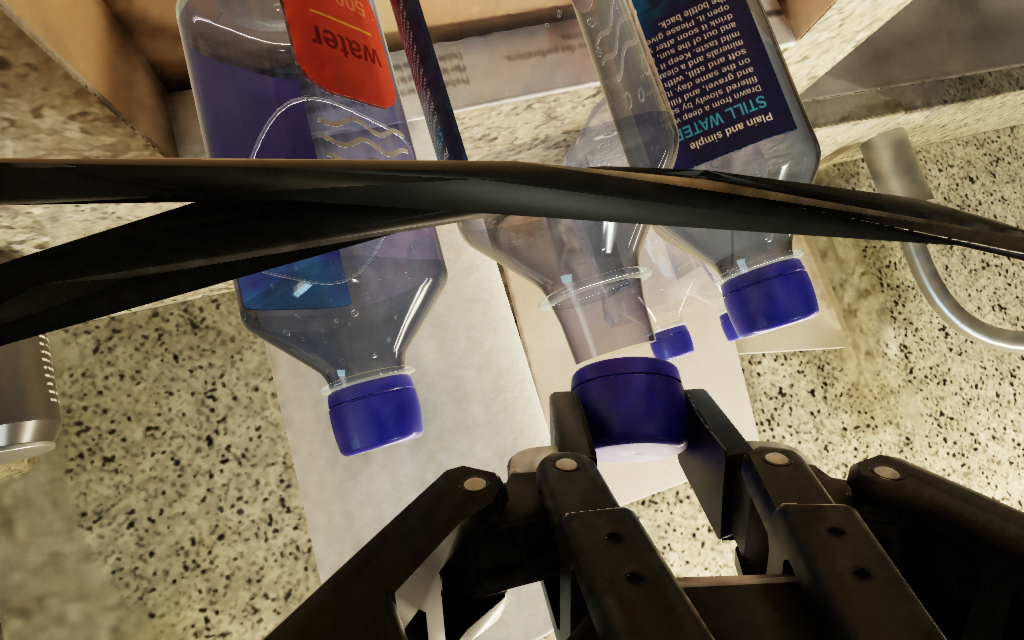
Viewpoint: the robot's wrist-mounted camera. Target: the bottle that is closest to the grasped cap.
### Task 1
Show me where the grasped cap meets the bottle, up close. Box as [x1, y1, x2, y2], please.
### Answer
[550, 330, 730, 510]
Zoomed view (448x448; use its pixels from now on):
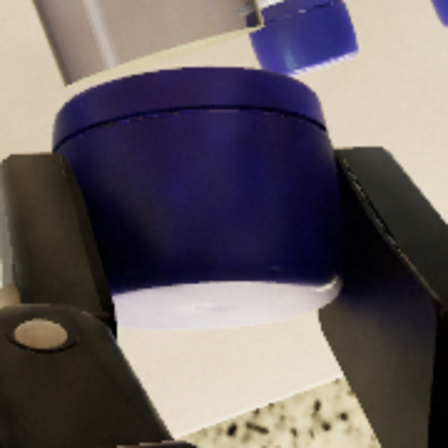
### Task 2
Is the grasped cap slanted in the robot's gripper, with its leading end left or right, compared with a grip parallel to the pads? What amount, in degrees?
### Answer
0°
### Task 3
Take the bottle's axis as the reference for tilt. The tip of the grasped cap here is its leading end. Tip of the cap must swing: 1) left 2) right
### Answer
1
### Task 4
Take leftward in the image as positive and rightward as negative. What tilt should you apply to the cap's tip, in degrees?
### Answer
12°
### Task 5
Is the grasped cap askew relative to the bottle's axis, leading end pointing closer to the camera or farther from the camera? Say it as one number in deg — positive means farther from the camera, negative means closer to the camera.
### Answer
+18
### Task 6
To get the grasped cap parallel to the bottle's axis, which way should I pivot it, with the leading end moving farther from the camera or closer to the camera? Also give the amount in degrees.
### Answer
closer, 18°
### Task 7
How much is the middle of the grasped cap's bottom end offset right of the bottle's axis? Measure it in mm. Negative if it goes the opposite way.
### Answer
+0.5
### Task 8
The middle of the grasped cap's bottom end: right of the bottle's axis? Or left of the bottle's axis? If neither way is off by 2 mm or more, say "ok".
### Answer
ok
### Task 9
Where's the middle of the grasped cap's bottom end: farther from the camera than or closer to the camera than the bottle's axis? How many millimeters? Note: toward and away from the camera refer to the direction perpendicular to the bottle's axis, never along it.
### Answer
Hard to tell from this view: somewhere between 10.0 mm closer and 14.0 mm farther. I'd look again from closer, or from another side.
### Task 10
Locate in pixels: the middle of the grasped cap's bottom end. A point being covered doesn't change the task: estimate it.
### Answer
(184, 109)
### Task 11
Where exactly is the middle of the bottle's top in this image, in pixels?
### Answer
(163, 58)
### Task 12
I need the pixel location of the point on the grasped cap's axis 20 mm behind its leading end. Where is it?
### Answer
(202, 290)
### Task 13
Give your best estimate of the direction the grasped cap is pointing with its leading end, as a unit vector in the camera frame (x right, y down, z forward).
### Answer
[-0.02, -0.92, 0.40]
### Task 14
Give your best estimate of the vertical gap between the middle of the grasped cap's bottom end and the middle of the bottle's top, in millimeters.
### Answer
6.1 mm
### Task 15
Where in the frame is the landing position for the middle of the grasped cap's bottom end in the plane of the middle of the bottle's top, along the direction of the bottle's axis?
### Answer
(167, 56)
